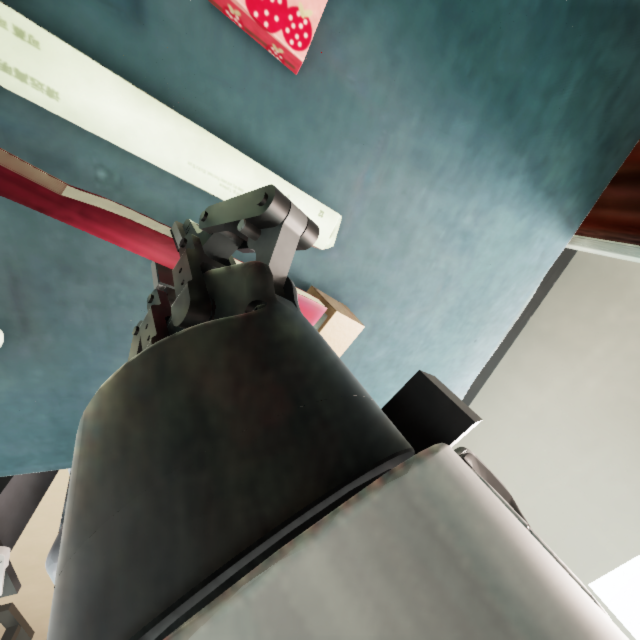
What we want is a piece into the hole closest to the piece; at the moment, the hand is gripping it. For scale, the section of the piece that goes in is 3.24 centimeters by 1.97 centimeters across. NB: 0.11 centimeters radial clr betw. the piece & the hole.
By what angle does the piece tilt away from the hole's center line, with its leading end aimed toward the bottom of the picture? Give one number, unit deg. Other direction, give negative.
-1

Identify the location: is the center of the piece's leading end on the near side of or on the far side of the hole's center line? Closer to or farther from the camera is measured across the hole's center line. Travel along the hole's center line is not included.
near side

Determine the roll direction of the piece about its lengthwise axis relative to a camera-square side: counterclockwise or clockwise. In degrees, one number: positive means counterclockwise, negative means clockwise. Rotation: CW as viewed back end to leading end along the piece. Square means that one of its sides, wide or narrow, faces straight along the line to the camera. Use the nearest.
-19

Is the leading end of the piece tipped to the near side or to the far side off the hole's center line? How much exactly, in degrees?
4° to the far side

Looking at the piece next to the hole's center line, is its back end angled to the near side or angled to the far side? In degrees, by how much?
4° to the near side
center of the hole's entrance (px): [311, 324]
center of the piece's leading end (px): [314, 315]
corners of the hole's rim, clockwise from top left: [316, 307], [325, 317], [307, 341], [299, 330]
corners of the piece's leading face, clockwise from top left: [318, 298], [327, 308], [309, 331], [301, 320]
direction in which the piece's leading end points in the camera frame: [0.60, 0.27, 0.75]
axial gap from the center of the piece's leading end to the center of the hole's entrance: 10 mm
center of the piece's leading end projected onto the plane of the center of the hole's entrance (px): [320, 317]
